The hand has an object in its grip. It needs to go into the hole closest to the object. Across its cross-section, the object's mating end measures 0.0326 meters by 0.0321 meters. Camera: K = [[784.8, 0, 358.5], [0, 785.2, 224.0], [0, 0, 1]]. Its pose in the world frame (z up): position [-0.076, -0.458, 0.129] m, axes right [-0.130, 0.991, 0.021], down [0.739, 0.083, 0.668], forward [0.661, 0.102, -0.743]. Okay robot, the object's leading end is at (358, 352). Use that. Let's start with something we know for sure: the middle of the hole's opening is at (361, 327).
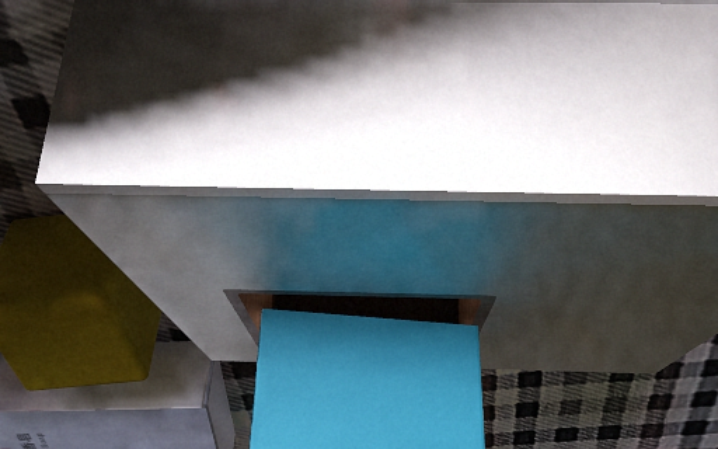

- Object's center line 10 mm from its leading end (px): (356, 413)
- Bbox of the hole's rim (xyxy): [233, 292, 481, 354]
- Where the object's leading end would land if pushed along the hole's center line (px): (359, 327)
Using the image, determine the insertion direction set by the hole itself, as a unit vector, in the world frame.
[-0.44, 0.00, -0.90]
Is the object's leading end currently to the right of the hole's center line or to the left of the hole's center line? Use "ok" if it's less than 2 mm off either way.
ok
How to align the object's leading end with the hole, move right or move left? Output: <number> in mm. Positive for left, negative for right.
-0.3
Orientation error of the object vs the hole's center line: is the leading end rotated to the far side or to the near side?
Far side
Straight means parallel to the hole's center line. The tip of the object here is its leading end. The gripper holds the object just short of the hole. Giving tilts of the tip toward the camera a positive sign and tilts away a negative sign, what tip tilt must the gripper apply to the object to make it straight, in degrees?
+7°
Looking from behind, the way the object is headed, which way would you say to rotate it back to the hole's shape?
Counterclockwise.
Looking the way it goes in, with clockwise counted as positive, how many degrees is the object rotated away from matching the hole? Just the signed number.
+8
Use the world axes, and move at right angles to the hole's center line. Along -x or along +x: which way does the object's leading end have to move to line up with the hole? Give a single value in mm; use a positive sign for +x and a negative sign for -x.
-0.1
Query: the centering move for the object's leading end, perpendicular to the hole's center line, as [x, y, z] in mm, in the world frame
[-0.1, 0.3, 0.1]
